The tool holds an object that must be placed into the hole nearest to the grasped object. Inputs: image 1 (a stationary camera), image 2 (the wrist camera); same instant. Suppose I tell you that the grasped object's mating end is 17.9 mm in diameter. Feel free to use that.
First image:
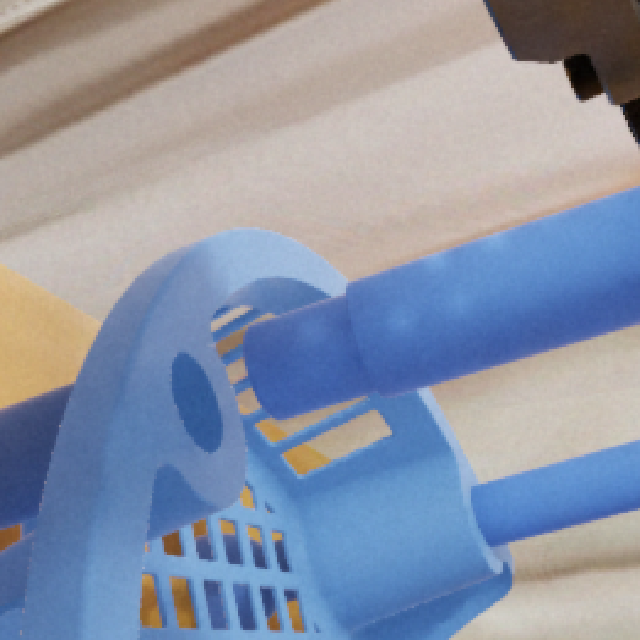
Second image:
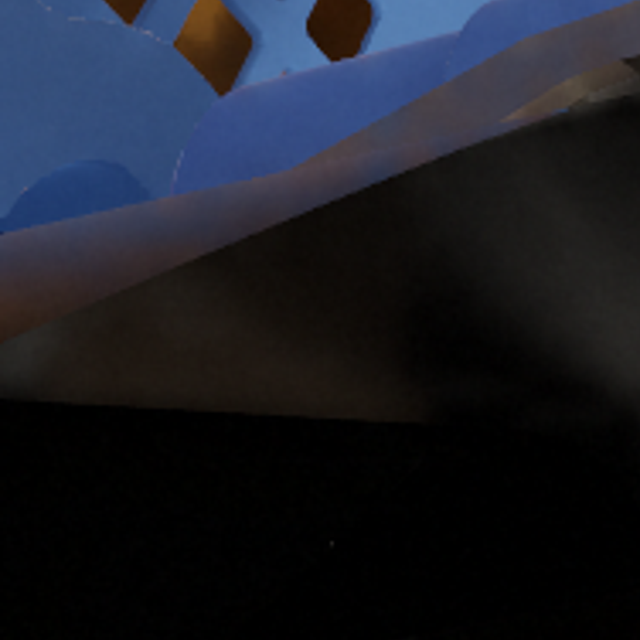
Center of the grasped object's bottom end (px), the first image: (261, 374)
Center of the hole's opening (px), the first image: (197, 402)
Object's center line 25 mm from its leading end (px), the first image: (395, 332)
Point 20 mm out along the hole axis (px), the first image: (298, 367)
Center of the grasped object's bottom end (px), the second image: (241, 216)
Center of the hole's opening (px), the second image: (78, 299)
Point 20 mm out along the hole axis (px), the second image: (347, 240)
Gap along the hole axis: 12.2 mm
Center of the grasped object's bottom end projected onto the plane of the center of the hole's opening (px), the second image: (79, 252)
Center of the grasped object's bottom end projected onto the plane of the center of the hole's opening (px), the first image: (201, 394)
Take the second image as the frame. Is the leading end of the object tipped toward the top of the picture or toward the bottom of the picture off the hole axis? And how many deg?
2° down
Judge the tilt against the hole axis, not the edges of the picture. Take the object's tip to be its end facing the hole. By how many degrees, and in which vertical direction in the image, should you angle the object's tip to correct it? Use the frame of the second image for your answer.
2° up
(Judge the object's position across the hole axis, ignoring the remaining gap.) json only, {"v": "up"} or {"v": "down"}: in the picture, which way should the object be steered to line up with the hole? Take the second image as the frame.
{"v": "down"}
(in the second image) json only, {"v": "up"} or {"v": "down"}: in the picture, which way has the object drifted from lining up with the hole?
{"v": "up"}
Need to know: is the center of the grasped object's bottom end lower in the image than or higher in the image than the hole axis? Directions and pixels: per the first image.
Higher
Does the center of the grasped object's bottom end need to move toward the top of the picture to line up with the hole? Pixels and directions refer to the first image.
No
